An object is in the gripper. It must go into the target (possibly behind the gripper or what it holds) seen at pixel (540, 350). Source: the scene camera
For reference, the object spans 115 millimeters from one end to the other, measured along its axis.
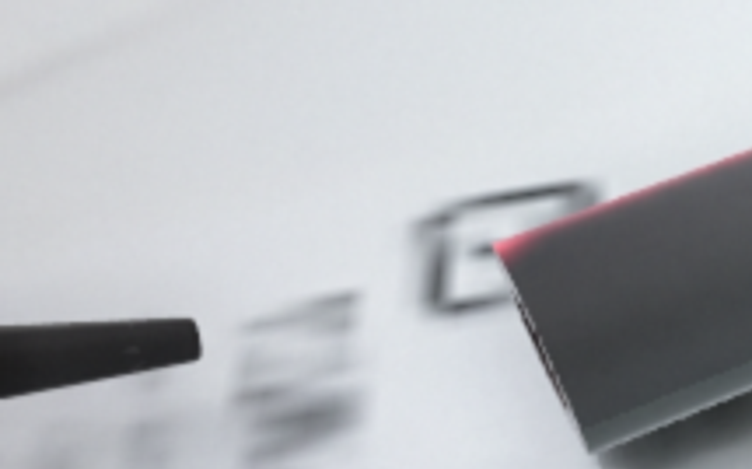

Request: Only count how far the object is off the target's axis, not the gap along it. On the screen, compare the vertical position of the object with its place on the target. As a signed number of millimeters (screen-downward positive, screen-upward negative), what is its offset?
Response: -8.5 mm
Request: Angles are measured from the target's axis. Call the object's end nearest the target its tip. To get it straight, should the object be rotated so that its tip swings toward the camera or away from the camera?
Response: Toward the camera
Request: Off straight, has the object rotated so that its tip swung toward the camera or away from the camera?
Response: Away from the camera
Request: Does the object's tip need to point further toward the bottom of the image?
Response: No
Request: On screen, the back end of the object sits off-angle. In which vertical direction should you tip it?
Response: Down
